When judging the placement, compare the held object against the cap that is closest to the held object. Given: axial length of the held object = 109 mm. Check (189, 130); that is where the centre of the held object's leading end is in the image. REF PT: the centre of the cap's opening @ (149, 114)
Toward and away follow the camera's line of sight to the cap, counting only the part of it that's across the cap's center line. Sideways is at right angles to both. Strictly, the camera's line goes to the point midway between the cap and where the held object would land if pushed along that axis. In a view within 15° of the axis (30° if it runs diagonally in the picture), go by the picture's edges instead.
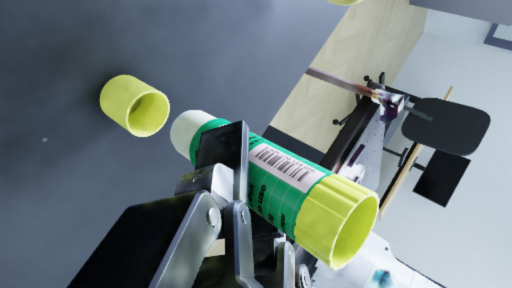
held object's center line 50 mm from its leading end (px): (245, 164)
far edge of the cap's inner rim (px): (163, 123)
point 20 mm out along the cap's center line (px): (170, 127)
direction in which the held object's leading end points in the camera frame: [-0.67, -0.35, 0.65]
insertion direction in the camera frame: [-0.77, -0.43, 0.47]
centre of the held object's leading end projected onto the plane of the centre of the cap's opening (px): (158, 111)

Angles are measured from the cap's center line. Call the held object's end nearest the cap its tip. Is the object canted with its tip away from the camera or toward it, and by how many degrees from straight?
Tip away from the camera, 13°

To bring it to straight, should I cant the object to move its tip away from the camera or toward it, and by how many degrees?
Tip toward the camera, 13°

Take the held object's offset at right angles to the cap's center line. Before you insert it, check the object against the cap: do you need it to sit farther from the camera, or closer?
Closer

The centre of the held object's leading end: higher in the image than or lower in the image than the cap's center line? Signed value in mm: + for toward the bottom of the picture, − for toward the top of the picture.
-4.5
